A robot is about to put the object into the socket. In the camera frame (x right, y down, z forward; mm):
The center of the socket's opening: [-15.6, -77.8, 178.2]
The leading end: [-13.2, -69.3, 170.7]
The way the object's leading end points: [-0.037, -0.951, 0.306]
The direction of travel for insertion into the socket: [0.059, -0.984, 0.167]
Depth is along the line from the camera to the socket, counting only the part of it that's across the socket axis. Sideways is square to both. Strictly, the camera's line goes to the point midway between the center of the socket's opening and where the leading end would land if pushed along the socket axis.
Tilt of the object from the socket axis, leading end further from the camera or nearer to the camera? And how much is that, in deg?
9° further
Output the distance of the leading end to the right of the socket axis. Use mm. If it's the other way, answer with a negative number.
2.2
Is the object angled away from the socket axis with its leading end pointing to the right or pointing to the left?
Left
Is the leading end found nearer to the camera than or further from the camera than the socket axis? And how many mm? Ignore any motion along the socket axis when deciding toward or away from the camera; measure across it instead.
6.4 mm nearer
